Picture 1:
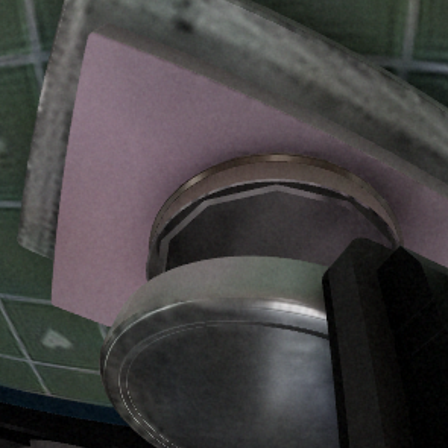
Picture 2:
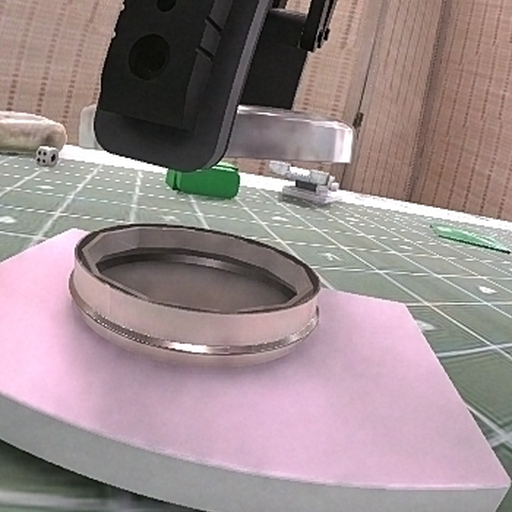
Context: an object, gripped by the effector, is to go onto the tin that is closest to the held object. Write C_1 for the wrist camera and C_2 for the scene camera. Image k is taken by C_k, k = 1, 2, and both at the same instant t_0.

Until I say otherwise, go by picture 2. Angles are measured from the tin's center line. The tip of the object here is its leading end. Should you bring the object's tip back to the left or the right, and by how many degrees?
The left, 7°
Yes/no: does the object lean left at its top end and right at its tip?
yes
